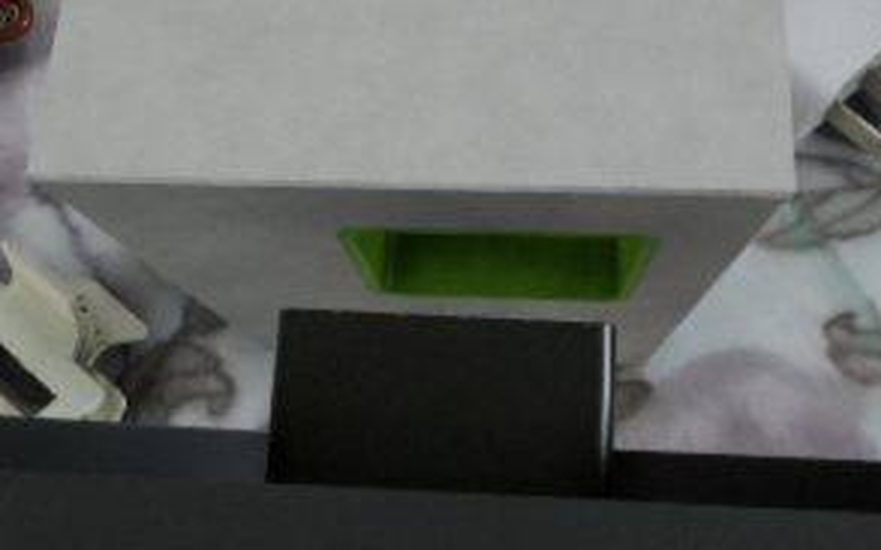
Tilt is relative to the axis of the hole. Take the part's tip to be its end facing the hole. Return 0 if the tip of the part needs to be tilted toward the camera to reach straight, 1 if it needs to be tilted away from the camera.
1
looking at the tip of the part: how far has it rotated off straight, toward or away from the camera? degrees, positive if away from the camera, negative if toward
-6°
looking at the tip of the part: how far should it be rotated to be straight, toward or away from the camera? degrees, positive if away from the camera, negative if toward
+6°
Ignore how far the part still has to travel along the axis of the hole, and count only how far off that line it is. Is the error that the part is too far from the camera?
No
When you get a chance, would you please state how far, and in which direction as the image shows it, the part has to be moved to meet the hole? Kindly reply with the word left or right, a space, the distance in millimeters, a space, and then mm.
right 6.7 mm
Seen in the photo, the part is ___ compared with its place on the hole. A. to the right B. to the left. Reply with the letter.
B
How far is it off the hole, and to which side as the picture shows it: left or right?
6.7 mm to the left
